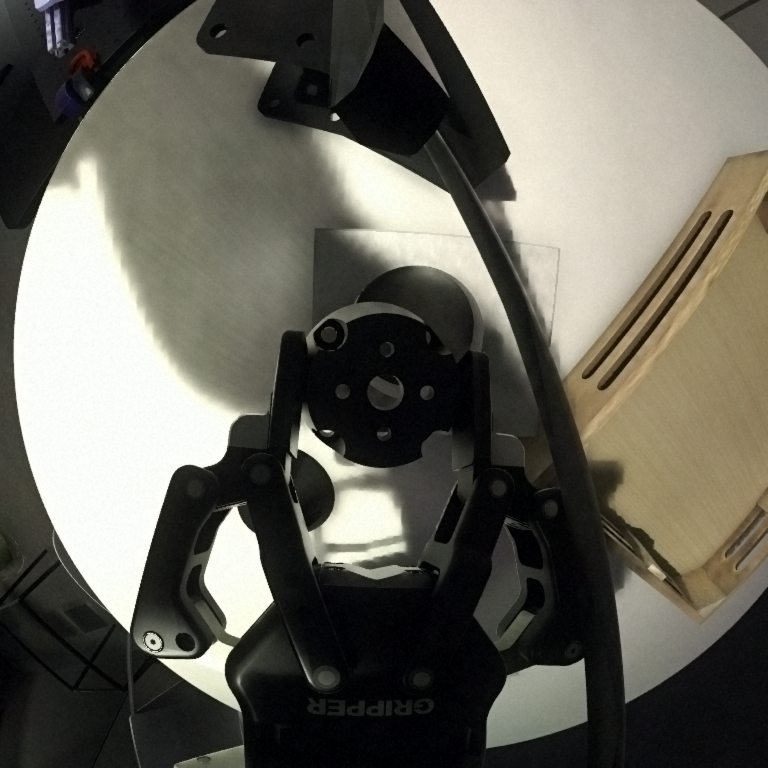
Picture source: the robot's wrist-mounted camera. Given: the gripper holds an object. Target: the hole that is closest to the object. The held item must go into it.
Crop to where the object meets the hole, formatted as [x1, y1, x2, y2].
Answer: [240, 190, 580, 530]
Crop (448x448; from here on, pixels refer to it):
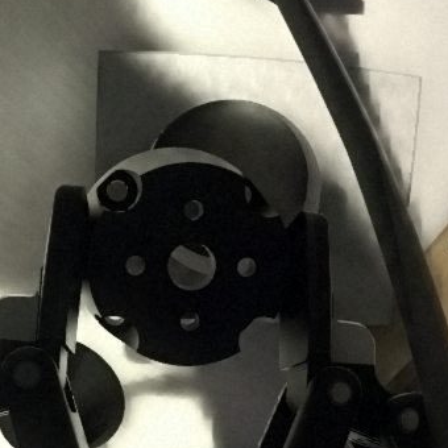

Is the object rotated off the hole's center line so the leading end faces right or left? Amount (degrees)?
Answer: Left, 8°

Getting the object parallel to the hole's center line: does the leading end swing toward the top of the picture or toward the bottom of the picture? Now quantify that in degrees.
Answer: Up, 12°

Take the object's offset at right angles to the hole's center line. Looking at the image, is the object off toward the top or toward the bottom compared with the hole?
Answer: It's off toward the bottom of the image.

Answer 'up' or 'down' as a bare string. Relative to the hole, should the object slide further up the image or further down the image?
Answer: up

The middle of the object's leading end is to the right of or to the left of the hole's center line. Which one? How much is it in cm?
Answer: Left, 1.88 cm

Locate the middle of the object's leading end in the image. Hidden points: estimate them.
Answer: (175, 252)

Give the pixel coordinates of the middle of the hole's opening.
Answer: (232, 191)

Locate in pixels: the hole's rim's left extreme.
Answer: (140, 191)

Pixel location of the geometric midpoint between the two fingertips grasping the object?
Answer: (191, 199)

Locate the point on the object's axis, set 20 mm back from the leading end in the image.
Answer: (183, 259)

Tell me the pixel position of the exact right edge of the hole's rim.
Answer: (321, 192)

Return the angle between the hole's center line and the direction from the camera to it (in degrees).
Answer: 11°

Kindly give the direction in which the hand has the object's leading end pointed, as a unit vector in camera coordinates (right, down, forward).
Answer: [-0.13, -0.09, 0.99]

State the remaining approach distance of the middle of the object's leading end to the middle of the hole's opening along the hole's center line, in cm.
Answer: Hard to tell from nearly end-on: about 2.60 to 4.50 cm. A side view would settle it.

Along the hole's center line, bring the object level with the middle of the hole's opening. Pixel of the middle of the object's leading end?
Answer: (178, 227)

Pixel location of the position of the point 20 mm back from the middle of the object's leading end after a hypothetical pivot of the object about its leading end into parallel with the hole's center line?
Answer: (172, 274)

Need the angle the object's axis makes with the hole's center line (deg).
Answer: 14°
